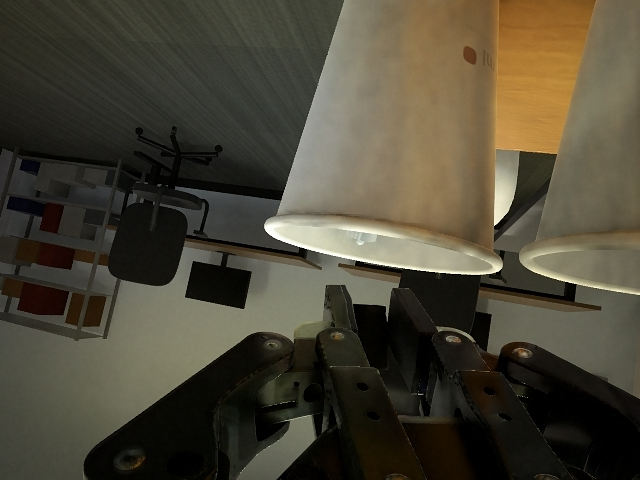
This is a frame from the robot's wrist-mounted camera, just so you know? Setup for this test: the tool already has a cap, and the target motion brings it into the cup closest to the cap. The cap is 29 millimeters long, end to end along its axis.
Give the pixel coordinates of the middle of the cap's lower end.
(365, 304)
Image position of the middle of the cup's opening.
(378, 252)
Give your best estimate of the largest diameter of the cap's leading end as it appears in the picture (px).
41 px
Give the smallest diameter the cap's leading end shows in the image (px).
1 px
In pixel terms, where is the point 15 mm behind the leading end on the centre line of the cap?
(364, 344)
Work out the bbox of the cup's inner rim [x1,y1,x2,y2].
[272, 226, 492, 273]
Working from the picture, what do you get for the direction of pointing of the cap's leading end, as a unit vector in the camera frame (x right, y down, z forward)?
[0.05, -0.99, 0.16]
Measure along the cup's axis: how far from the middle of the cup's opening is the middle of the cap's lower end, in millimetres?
20.3 mm
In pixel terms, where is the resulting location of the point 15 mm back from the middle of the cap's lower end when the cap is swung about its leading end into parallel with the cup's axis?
(358, 343)
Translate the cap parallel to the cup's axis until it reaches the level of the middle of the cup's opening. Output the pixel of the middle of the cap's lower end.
(374, 253)
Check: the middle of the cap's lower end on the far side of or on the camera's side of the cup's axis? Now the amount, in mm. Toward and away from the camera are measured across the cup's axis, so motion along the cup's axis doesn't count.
Can't tell exactly from this view: probably between 1.0 mm to the far side and 14.0 mm to the far side. A closer look or another angle would help.
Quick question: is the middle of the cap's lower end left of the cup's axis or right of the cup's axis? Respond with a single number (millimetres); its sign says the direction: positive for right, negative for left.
-1.6
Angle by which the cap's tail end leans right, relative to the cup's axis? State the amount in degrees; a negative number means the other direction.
8
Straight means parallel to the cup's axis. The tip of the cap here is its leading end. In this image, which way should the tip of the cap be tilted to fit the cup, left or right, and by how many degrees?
Right, 8 degrees
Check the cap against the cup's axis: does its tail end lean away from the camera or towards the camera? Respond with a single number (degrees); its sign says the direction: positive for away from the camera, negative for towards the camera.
-1
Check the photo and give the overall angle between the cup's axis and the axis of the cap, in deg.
8 degrees
